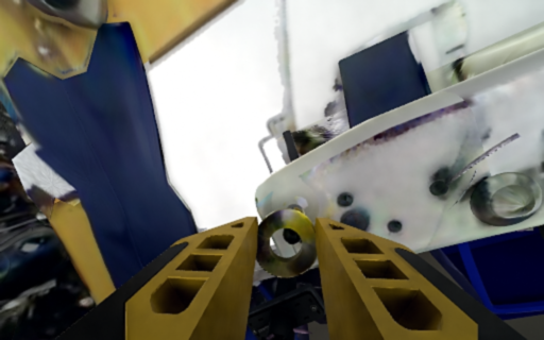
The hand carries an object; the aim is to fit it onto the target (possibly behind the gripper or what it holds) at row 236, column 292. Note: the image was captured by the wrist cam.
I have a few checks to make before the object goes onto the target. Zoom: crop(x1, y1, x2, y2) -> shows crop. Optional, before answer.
crop(240, 180, 350, 290)
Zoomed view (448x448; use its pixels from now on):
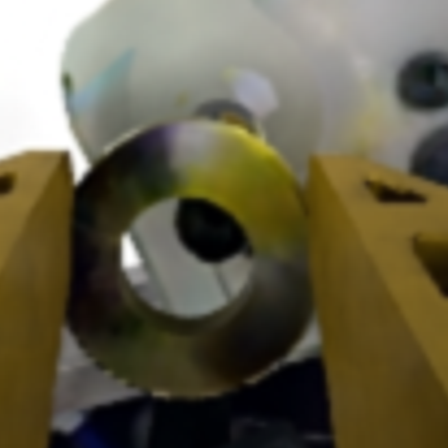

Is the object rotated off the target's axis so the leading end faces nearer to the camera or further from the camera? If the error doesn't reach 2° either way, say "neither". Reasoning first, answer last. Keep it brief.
If it were straight, the object would be seen about 33° from end-on
It's seen about 22° from end-on
Its back end leans 33 - 22 = 11° nearer to the camera, so its leading end points further from the camera
Answer: Further

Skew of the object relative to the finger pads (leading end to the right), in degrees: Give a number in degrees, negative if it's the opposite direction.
0

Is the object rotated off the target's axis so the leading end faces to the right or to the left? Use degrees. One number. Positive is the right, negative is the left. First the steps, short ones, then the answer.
Leading end at (183, 248)
10 mm back along its center line: (182, 280)
If it were straight, that would be at (175, 295)
The difference has a component of 5.3 px to the right
At about 8.22 px/mm, that's 5.3 / 8.22 = 0.6 mm
Its back end leans asin(0.6 / 10) = 3° that way, so its leading end points to the left
Answer: -3

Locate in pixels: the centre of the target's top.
(213, 232)

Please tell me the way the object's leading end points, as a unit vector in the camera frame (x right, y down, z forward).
[0.09, 0.01, 1.00]

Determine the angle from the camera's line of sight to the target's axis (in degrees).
32°

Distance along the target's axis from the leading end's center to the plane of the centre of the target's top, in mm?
4.7 mm

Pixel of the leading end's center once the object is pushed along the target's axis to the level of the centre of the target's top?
(187, 229)
